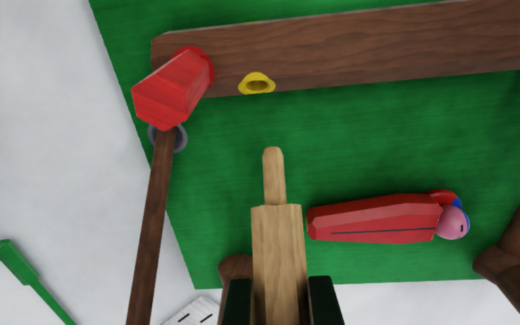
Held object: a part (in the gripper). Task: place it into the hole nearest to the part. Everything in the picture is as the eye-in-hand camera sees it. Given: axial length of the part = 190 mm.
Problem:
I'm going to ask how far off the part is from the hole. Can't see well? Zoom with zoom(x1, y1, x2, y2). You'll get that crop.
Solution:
zoom(160, 40, 360, 240)
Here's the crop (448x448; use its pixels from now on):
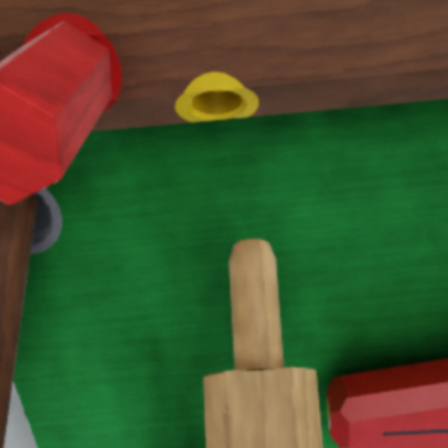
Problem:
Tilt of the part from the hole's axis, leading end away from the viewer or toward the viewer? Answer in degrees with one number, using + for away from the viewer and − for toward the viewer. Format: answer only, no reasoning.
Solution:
4
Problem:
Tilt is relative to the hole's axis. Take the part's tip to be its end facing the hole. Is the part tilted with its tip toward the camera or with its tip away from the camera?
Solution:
It's tilted 4° with its tip away from the camera.
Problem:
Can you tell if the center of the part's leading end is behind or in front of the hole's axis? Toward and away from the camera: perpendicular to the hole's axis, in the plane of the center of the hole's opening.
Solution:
behind
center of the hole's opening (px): (217, 105)
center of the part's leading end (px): (251, 243)
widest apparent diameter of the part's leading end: 41 px
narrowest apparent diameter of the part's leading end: 13 px
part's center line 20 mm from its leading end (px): (258, 360)
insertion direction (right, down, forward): [-0.05, -0.98, 0.20]
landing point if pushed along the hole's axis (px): (244, 125)
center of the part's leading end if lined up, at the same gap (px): (223, 232)
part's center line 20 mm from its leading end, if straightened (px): (258, 361)
